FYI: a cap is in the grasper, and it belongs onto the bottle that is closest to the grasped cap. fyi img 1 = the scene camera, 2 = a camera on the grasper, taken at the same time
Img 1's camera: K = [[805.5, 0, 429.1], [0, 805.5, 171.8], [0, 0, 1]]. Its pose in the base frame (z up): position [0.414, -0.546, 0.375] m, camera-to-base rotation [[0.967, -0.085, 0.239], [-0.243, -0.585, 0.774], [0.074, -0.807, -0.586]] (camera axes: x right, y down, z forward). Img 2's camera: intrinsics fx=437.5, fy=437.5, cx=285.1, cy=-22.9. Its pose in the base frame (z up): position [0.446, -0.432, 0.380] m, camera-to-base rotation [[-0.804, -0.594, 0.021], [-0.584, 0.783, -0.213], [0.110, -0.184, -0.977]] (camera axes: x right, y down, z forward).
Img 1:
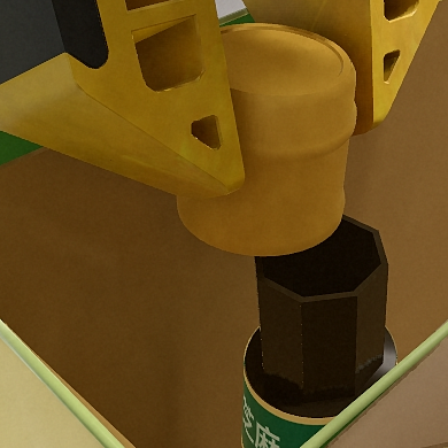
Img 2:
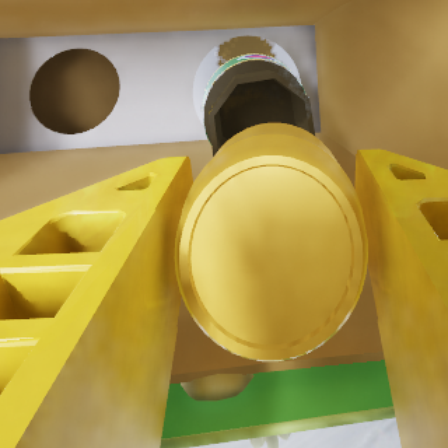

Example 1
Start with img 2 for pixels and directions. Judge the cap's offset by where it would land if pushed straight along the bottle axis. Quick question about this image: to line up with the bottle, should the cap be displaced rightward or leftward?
It should be displaced leftward.

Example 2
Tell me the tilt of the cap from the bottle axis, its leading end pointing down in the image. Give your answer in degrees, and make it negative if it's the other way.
2

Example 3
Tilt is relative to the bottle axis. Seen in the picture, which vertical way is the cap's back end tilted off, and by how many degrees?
Up, 2°

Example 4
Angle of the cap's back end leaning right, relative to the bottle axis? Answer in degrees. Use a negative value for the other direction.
-6

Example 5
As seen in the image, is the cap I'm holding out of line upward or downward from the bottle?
downward

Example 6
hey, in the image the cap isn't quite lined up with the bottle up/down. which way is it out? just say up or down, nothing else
down
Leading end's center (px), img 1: (261, 204)
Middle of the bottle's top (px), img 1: (320, 253)
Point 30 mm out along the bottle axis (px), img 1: (319, 131)
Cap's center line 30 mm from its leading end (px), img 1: (270, 75)
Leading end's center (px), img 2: (273, 196)
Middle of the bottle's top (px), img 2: (262, 127)
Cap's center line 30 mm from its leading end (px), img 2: (271, 244)
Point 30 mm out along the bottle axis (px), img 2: (271, 151)
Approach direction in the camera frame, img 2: [-0.11, 0.18, 0.98]
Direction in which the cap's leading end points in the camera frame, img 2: [-0.01, 0.22, 0.98]
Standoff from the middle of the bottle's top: 6.1 mm
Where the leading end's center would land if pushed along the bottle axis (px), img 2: (271, 189)
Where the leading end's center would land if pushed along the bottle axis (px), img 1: (263, 226)

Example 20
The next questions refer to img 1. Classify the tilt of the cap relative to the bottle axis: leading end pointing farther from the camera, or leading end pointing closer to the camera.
Closer

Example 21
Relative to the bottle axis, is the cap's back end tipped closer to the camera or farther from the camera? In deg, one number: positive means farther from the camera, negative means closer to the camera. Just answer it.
2
